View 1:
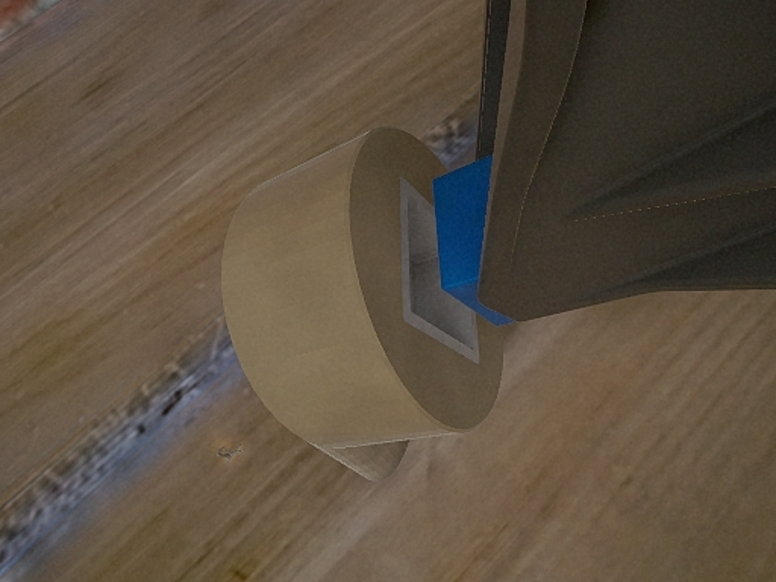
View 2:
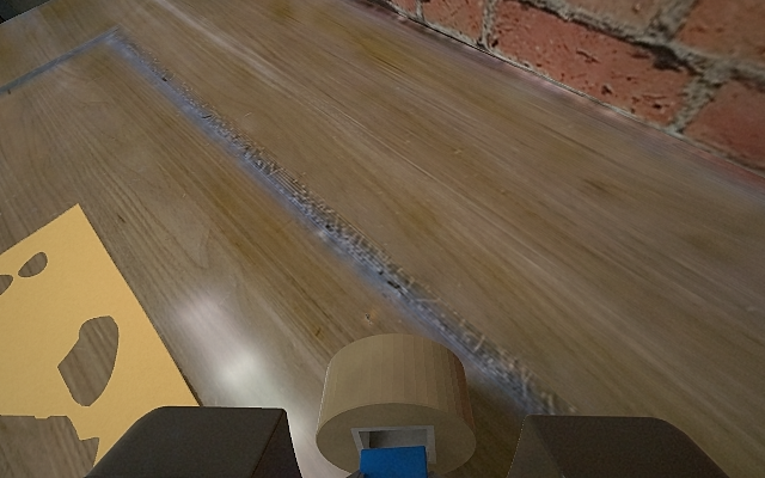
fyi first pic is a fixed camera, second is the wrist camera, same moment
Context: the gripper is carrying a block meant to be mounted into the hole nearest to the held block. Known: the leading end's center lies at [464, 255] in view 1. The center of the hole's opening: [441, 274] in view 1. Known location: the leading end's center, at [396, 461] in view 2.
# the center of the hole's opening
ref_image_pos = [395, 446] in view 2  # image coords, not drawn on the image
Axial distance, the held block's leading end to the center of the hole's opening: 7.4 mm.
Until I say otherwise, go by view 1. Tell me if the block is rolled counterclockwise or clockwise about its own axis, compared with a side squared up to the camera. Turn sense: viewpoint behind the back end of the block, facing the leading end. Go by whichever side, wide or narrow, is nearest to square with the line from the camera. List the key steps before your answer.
Across its leading end, its midline runs from [458, 206] to [470, 310]
Square to the camera, that would run from [445, 199] to [482, 312]
So it's rolled about 30° clockwise
So: Clockwise

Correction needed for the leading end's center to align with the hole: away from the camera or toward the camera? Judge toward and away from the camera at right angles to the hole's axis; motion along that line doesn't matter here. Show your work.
View 1: leading end at [464, 255], hole at [441, 274]
View 2: leading end at [396, 461], hole at [395, 446]
Let g be the gap along the axis, d the offset away from view 1's camera, and s the offset downward in view 1
s ≈ -2.4 mm
In view 1 it looks 5.7 mm out along the axis: 0.91 g + 0.41 d = 5.7
In view 2 it looks 0.3 mm across the axis (right is positive): 0.59 d - 0.81 s = 0.3
Solving: g = 7.5 mm, d = -2.8 mm
So: Away

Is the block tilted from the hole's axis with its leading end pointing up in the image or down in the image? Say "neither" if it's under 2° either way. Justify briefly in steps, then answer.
Leading end at [464, 255]
10 mm back along its center line: [508, 241]
If it were straight, that would be at [508, 242]
The difference has a component of 0.8 px up in the image
At about 4.93 px/mm, that's 0.8 / 4.93 = 0.2 mm
Its back end leans asin(0.2 / 10) = 1° that way, so its leading end points down in the image
So: neither
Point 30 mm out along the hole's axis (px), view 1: [576, 234]
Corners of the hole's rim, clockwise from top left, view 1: [407, 191], [465, 246], [473, 350], [410, 311]
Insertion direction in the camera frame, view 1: [-0.83, 0.25, 0.50]
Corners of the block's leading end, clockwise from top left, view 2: [360, 448], [425, 444], [429, 474], [371, 477]
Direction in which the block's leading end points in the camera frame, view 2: [0.01, -0.57, 0.82]
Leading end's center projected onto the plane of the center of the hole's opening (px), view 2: [396, 442]
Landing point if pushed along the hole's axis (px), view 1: [433, 265]
